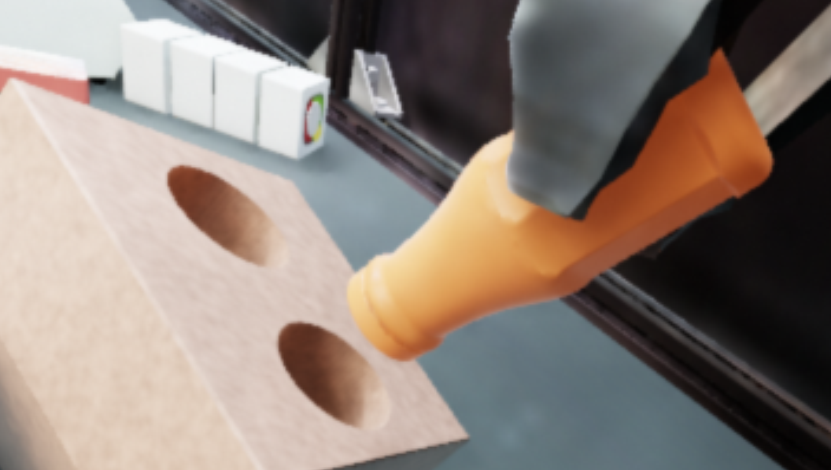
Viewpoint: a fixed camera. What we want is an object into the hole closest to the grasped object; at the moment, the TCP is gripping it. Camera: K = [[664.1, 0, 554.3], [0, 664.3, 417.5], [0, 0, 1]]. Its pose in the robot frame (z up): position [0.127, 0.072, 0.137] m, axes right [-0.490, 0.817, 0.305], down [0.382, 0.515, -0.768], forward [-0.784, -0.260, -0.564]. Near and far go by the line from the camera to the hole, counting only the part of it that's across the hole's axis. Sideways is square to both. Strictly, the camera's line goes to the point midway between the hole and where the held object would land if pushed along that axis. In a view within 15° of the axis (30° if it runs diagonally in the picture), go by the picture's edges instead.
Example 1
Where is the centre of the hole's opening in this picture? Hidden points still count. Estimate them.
[337, 375]
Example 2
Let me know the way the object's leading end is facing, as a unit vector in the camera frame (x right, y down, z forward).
[-0.82, 0.40, 0.42]
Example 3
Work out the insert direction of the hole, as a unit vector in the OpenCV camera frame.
[-0.75, 0.59, 0.31]
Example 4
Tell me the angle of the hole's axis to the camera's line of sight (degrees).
60.7°
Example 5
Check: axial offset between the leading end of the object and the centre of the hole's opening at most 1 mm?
No
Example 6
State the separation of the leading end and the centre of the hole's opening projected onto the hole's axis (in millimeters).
17 mm
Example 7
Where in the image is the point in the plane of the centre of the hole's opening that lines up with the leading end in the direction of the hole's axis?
[330, 370]
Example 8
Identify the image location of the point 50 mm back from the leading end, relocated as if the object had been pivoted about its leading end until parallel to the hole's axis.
[573, 137]
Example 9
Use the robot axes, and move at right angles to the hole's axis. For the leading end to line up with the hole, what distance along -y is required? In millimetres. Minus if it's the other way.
-1
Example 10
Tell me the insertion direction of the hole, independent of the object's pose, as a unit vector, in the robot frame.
[0.35, -0.39, -0.85]
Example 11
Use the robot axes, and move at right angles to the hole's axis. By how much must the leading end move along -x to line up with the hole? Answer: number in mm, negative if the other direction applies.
1
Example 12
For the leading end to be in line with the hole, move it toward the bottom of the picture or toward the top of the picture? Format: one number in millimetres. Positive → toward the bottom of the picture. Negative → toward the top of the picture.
2
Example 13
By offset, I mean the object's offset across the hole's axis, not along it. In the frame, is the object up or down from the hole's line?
It's up from the line in the frame.
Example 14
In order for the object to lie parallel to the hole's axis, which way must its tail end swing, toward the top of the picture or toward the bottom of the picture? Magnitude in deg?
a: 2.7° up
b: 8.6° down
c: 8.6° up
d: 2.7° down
c
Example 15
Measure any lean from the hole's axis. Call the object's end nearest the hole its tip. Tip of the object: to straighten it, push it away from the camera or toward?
Toward
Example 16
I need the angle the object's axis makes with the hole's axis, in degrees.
13.0°
